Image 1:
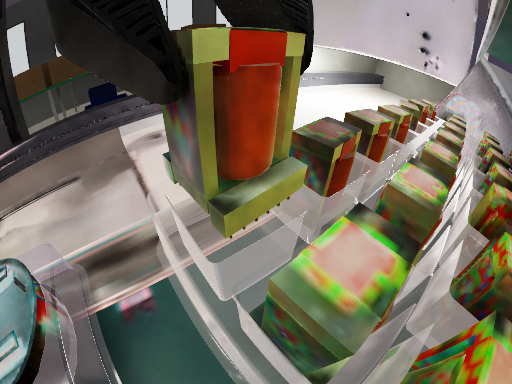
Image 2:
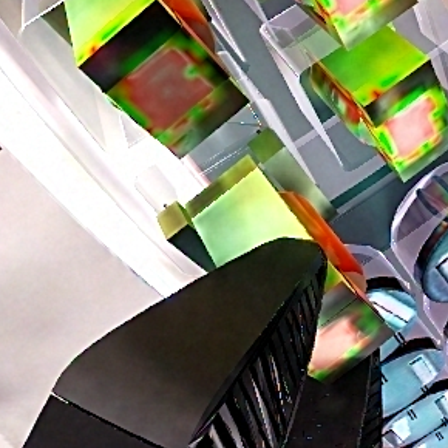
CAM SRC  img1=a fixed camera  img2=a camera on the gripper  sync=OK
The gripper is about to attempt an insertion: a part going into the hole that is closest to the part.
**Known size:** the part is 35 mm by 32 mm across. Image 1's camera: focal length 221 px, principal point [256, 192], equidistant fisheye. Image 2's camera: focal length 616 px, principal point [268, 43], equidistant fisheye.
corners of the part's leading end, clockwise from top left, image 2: [162, 205], [258, 128], [304, 183], [217, 252]
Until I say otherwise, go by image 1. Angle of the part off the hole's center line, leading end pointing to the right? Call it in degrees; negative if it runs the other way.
-1
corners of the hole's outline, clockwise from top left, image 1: [162, 190], [246, 159], [312, 208], [210, 266]
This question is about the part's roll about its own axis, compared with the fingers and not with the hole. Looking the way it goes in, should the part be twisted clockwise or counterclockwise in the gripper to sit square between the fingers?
It should be twisted clockwise in the gripper.
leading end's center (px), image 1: [232, 191]
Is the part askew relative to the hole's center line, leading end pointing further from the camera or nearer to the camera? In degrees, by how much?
3° further
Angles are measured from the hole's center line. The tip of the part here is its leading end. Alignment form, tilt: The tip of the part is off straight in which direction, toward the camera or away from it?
The tip is off straight by 3° away from the camera.
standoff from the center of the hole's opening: 3 mm
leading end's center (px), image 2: [236, 194]
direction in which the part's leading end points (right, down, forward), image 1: [-0.05, 0.74, 0.67]
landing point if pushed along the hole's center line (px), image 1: [232, 199]
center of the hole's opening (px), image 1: [232, 199]
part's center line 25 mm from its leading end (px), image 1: [231, 126]
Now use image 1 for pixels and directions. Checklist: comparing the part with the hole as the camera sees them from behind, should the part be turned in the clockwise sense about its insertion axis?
Yes
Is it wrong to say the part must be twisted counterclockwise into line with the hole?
Yes
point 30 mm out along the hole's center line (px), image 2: [274, 263]
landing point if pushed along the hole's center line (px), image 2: [232, 186]
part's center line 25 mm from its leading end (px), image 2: [277, 256]
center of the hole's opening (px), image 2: [232, 186]
